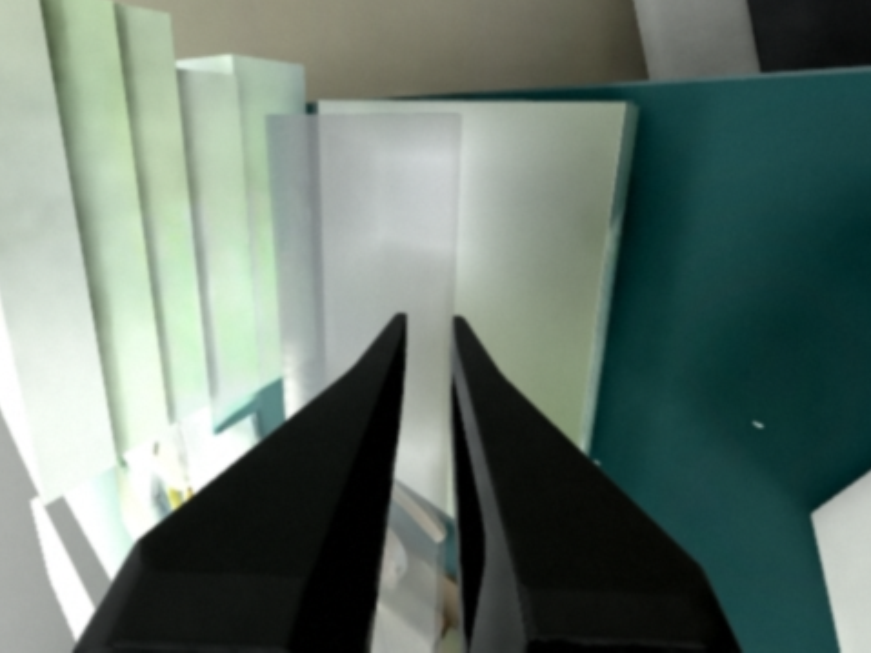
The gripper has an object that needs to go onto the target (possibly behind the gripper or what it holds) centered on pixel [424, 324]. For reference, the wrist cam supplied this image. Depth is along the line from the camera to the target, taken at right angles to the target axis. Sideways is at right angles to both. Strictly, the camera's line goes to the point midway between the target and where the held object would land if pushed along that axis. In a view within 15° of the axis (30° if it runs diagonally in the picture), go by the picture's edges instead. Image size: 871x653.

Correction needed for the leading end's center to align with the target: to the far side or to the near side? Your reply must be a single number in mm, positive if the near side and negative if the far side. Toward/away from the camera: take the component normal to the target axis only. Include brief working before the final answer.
Leading end at [333, 378], target at [424, 324]
Gap along the axis ≈ 53.2 mm
Pushed straight on, it lands at [407, 332]
Its miss has a component of 18.5 px to the far side
Scale that way ≈ 1.28 px/mm
Offset = 18.5 / 1.28 = 14.5 mm
Answer: 14.5

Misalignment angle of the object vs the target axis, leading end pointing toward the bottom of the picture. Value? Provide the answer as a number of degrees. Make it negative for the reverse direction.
13

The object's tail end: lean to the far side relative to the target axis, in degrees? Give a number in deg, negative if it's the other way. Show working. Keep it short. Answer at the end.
If it were straight, the object would be seen about 58° from end-on
It's seen about 74° from end-on
Its tail end leans 74 - 58 = 16° to the far side, so its leading end points to the near side
Answer: 16
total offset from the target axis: 14.5 mm
